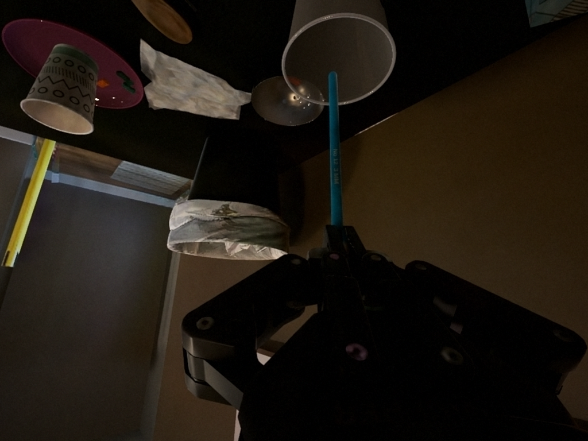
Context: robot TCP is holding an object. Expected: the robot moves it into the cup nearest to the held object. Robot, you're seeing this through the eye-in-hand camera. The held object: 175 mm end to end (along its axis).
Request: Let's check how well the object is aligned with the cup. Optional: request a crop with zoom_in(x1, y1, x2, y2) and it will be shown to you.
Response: zoom_in(250, 0, 470, 220)
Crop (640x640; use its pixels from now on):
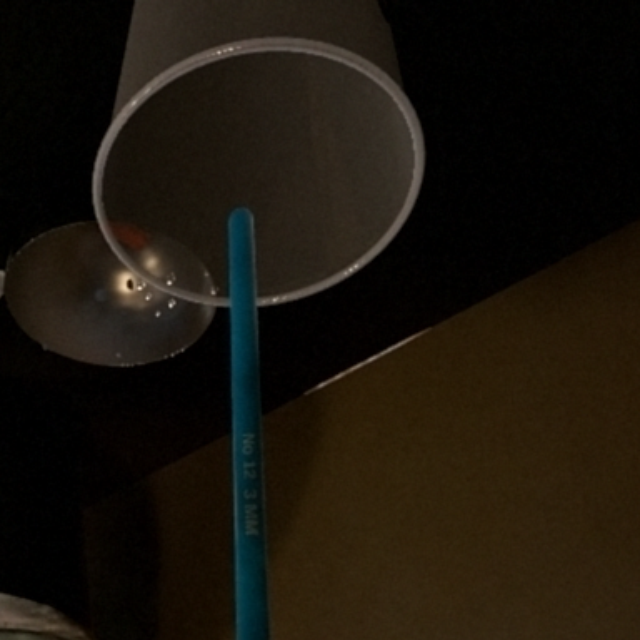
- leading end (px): [241, 217]
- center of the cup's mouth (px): [253, 200]
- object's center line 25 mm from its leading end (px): [242, 273]
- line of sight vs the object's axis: 34.9 degrees
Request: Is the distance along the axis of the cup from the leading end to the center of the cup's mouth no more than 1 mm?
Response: no
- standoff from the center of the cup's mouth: 5.8 mm
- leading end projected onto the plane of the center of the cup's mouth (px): [241, 201]
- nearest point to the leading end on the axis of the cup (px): [253, 216]
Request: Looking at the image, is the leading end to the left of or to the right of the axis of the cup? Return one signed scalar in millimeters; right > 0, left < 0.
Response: -3.8
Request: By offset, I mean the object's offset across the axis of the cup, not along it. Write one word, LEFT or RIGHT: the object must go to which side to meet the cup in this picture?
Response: RIGHT
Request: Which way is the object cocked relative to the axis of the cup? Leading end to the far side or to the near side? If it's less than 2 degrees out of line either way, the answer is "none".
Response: far side
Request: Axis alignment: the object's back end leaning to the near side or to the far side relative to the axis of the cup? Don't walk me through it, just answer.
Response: near side
